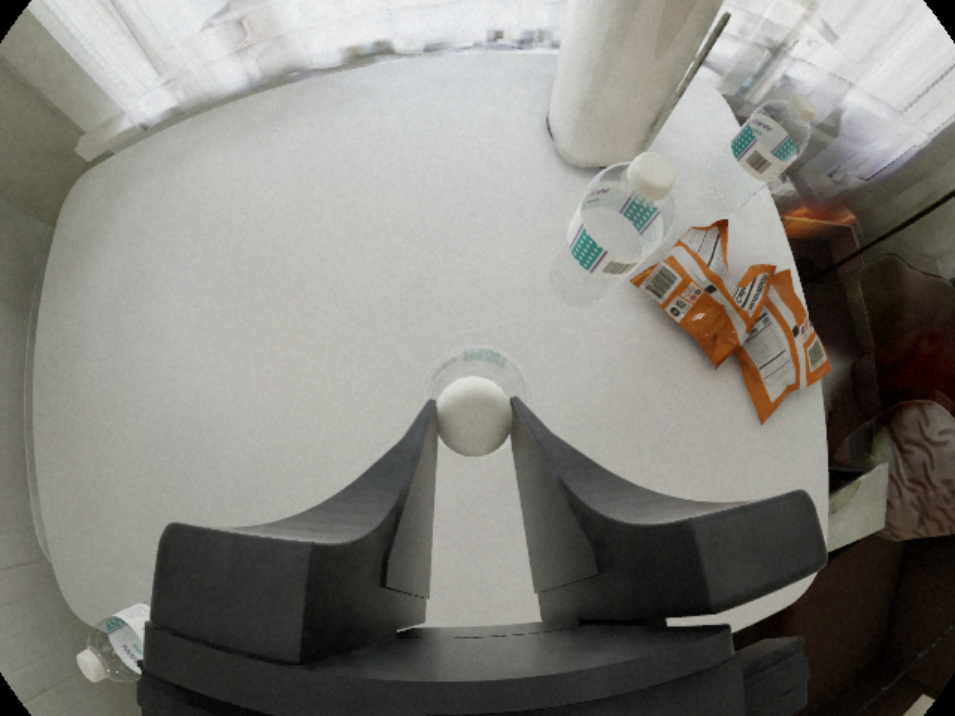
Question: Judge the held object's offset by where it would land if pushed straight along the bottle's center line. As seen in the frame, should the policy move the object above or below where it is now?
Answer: Above
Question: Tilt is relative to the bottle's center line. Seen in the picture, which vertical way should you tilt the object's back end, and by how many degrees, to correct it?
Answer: Up, 16°
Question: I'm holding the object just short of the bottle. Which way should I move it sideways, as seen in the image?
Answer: Right.
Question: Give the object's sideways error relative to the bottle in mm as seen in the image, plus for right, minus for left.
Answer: -1.7 mm
